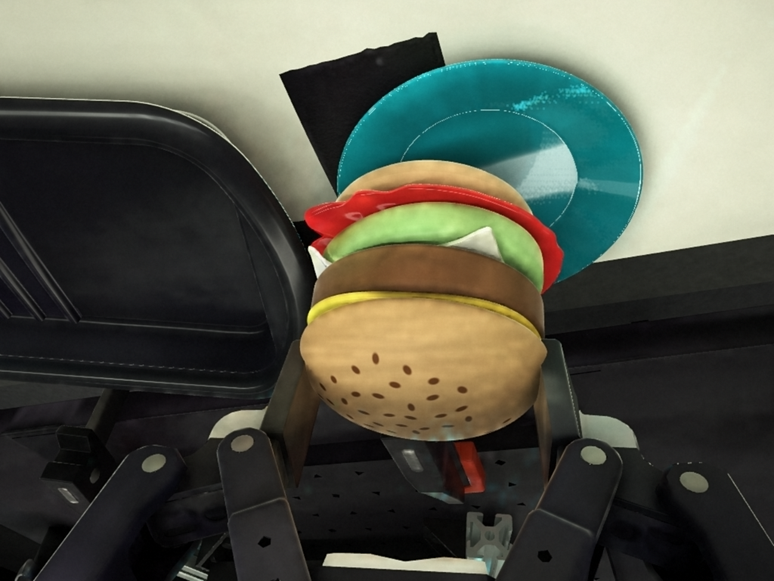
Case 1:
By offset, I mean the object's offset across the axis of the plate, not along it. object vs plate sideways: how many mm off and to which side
17.1 mm, left
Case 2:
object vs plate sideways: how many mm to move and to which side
17.1 mm, right
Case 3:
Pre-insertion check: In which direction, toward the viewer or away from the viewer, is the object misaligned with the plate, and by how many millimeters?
Toward the viewer, 2.3 mm
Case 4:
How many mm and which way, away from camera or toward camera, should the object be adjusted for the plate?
2.3 mm away from the camera.
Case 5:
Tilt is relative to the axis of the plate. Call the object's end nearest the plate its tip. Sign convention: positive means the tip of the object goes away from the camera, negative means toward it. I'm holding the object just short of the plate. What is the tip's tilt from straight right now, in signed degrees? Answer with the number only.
-12
